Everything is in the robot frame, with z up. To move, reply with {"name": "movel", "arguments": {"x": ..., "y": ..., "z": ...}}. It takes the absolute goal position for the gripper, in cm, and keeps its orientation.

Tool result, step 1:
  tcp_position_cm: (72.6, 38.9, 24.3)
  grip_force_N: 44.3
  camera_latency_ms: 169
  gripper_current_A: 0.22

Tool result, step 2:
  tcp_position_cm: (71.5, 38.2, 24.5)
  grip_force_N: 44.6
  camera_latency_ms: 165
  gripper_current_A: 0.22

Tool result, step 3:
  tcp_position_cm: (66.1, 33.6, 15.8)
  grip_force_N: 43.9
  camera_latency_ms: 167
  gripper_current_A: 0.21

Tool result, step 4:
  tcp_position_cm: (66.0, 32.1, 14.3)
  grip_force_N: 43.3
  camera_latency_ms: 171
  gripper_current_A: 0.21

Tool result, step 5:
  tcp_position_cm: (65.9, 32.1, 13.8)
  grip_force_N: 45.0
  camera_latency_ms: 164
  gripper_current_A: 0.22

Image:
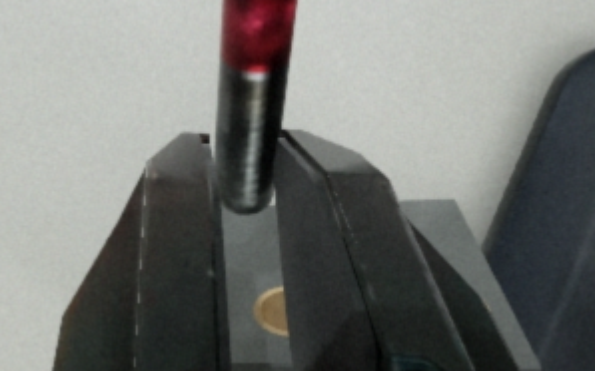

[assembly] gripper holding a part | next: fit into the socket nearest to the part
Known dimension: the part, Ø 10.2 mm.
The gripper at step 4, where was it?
(66.0, 32.1, 14.3)
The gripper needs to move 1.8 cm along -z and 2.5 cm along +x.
{"name": "movel", "arguments": {"x": 68.4, "y": 32.1, "z": 12.0}}
